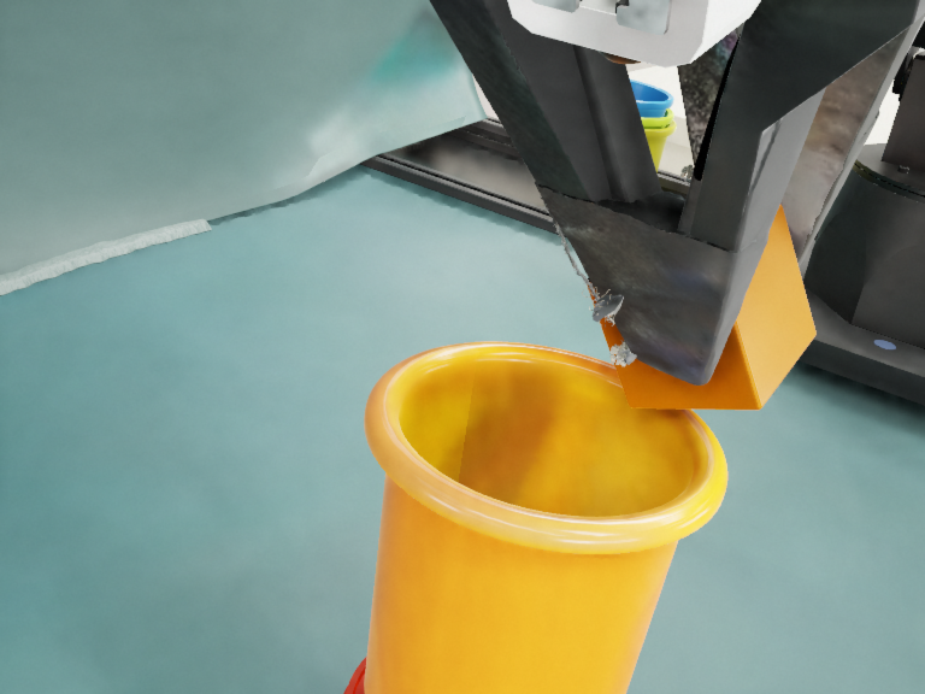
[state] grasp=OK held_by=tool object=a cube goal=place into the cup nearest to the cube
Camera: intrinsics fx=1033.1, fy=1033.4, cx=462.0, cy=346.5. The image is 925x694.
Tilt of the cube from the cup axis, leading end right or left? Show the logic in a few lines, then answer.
Leading end at [723, 372]
10 mm back along its center line: [707, 321]
If it were straight, that would be at [739, 320]
The difference has a component of 30.3 px left
At about 6.15 px/mm, that's 30.3 / 6.15 = 4.9 mm
Its tail end leans asin(4.9 / 10) = 29° that way, so its leading end points right
Answer: Right
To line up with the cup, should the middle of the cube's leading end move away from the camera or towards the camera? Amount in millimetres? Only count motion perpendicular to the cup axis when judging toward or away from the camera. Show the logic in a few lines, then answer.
Leading end at [723, 372], cup at [547, 419]
Gap along the axis ≈ 8.0 mm
Pushed straight in, it lands at [711, 412]
Its miss has a component of 48.8 px away from the camera
Scale that way ≈ 2.77 px/mm
Offset = 48.8 / 2.77 = 17.6 mm
Answer: Towards, 17.6 mm
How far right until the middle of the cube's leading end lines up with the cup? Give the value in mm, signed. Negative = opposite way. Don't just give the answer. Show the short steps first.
Leading end at [723, 372], cup at [547, 419]
Gap along the axis ≈ 8.0 mm
Pushed straight in, it lands at [711, 412]
Its miss has a component of 156.5 px right
Scale that way ≈ 6.01 px/mm
Offset = 156.5 / 6.01 = 26.0 mm
Answer: -26.0
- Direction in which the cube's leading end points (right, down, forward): [0.35, 0.87, 0.34]
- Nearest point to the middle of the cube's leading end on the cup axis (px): [556, 377]
